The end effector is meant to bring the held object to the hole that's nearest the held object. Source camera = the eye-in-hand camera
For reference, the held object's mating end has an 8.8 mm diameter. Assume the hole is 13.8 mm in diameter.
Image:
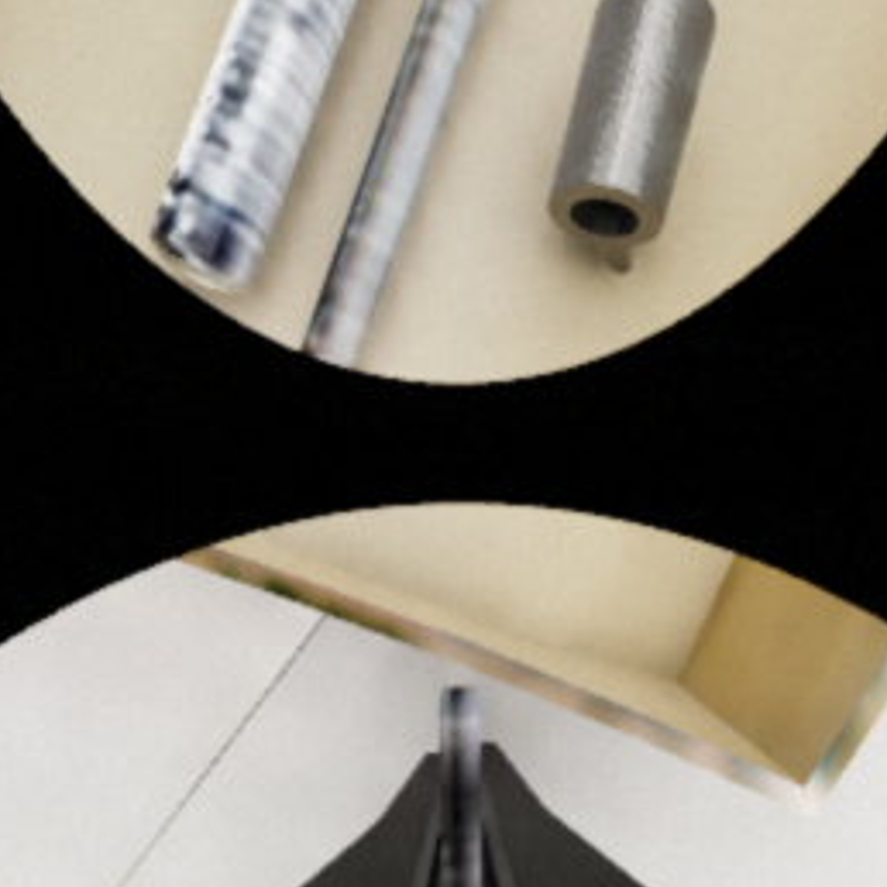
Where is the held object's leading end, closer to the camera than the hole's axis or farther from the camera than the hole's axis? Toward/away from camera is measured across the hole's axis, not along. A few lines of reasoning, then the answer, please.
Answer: Leading end at [458, 686], hole at [603, 218]
Gap along the axis ≈ 95.9 mm
Pushed straight in, it lands at [584, 192]
Its miss has a component of 21.2 px closer to the camera
Scale that way ≈ 2.74 px/mm
Offset = 21.2 / 2.74 = 7.7 mm
So: Closer

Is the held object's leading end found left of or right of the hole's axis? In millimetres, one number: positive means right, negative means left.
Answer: -4.8

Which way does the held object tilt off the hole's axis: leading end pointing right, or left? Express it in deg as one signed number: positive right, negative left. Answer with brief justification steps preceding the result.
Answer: Leading end at [458, 686]
30 mm back along its center line: [461, 836]
If it were straight, that would be at [422, 826]
The difference has a component of 39.4 px right
At about 4.98 px/mm, that's 39.4 / 4.98 = 7.9 mm
Its back end leans asin(7.9 / 30) = 15° that way, so its leading end points left
So: -15

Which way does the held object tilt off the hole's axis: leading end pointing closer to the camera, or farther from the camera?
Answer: Farther
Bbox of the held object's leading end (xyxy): [439, 683, 478, 689]
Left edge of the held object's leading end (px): [439, 686]
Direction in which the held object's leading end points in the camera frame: [-0.02, -1.00, -0.02]
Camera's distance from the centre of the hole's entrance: 15.1 cm
